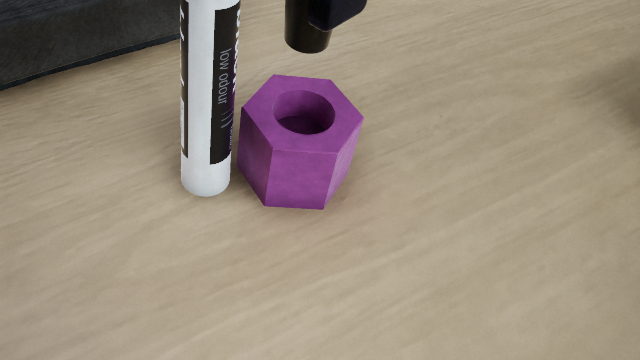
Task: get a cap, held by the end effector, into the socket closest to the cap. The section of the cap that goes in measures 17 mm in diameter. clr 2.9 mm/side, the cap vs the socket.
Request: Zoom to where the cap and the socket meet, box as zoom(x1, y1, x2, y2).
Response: zoom(170, 0, 360, 190)
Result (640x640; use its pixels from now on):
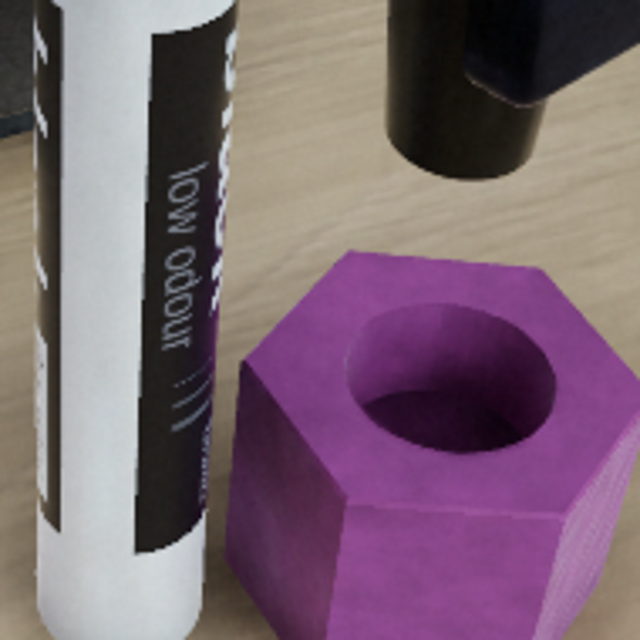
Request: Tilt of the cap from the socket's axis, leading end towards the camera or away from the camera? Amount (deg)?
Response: 0 deg
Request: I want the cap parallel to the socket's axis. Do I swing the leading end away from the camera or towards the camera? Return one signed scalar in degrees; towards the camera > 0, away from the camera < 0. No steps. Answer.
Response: 0
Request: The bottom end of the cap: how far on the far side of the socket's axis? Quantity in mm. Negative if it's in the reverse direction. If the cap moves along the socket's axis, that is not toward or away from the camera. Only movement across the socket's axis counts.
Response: +7.0
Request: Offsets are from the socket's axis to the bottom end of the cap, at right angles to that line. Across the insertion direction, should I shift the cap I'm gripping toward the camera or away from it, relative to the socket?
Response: I should shift it toward the camera.
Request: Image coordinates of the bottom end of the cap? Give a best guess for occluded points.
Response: (460, 134)
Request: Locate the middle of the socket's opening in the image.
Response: (451, 375)
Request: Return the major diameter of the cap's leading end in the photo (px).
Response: 154
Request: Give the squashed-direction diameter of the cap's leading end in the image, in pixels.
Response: 94
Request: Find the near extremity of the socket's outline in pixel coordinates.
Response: (437, 451)
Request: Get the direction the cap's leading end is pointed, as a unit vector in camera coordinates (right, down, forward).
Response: [-0.15, 0.64, 0.76]
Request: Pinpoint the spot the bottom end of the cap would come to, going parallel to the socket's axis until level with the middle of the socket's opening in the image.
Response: (426, 326)
